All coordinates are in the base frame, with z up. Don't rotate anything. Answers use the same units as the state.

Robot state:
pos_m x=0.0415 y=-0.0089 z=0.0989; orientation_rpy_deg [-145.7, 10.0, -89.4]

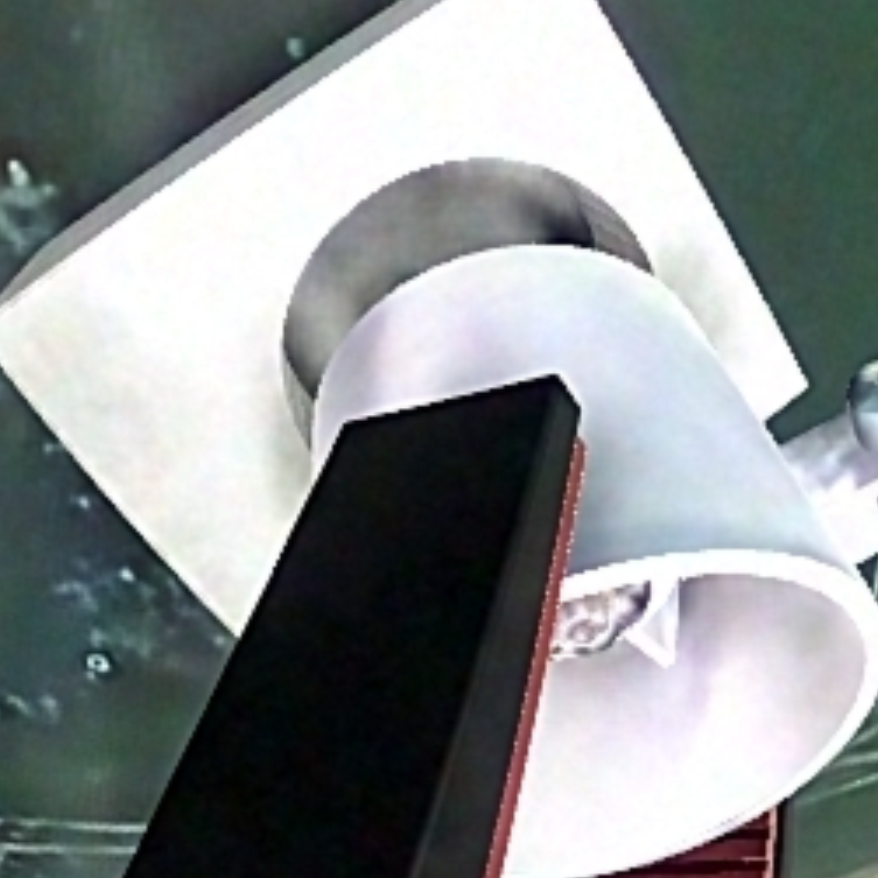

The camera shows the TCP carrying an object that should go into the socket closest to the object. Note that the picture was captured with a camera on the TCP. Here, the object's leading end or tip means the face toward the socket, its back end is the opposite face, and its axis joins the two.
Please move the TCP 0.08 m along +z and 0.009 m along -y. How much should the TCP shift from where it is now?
x=0.0000 y=-0.0090 z=0.0800
